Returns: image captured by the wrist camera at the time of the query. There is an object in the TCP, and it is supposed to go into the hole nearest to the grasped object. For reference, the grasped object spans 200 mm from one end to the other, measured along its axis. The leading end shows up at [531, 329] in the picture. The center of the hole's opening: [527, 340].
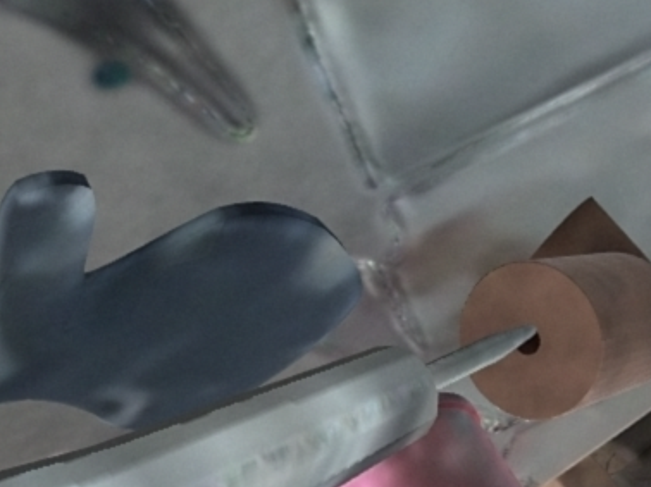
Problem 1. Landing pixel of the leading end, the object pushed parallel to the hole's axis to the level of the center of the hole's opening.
[534, 328]

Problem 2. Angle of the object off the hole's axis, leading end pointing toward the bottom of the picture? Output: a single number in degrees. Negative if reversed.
-5.3

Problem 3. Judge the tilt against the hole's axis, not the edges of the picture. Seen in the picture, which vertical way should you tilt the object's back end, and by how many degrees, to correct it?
Up, 5.3°

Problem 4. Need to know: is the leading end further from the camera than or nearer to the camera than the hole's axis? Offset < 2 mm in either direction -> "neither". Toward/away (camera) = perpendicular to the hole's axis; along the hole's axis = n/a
nearer

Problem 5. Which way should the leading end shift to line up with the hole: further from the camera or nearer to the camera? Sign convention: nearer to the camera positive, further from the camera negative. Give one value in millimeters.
-3

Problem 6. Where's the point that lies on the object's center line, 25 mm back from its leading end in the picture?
[491, 348]

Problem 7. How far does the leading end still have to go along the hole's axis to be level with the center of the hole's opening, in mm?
2 mm

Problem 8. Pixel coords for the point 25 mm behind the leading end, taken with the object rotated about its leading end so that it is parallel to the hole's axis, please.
[482, 340]

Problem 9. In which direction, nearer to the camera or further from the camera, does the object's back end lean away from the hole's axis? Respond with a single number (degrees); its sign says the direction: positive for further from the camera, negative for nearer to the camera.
-3.9

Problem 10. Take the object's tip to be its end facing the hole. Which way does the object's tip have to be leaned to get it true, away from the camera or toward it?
Toward

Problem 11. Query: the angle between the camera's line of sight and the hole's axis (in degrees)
27.7
